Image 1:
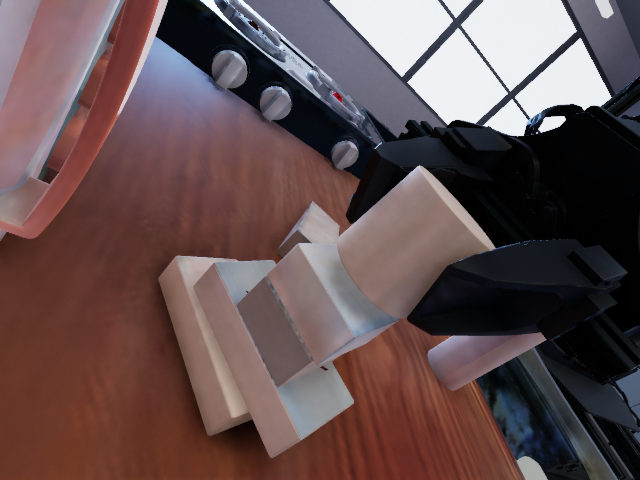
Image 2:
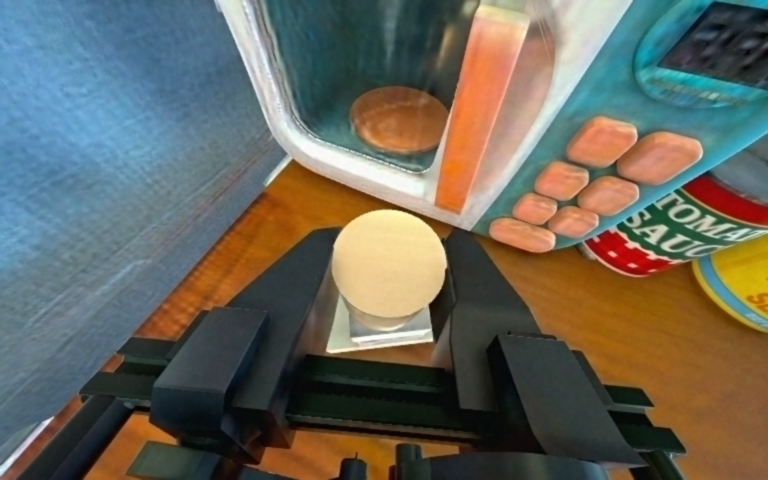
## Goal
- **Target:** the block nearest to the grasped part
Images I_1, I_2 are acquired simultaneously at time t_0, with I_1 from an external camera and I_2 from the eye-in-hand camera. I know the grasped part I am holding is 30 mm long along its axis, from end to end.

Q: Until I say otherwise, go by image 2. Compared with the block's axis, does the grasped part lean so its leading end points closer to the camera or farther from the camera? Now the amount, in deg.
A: farther, 2°

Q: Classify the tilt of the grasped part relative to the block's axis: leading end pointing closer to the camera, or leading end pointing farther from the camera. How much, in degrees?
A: farther, 2°

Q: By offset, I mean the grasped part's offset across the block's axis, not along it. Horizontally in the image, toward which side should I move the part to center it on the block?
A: The right.

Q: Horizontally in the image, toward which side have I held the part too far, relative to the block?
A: The left.
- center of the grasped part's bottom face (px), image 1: [373, 274]
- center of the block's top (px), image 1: [352, 283]
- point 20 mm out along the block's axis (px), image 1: [402, 241]
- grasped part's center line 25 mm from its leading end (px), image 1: [443, 219]
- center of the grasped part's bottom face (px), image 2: [383, 288]
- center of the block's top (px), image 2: [387, 293]
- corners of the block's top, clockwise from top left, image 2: [346, 262], [419, 256], [433, 329], [349, 338]
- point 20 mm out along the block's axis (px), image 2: [391, 276]
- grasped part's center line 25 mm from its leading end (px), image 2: [388, 264]
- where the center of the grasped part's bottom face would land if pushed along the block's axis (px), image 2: [382, 293]
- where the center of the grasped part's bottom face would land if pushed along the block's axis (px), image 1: [355, 288]
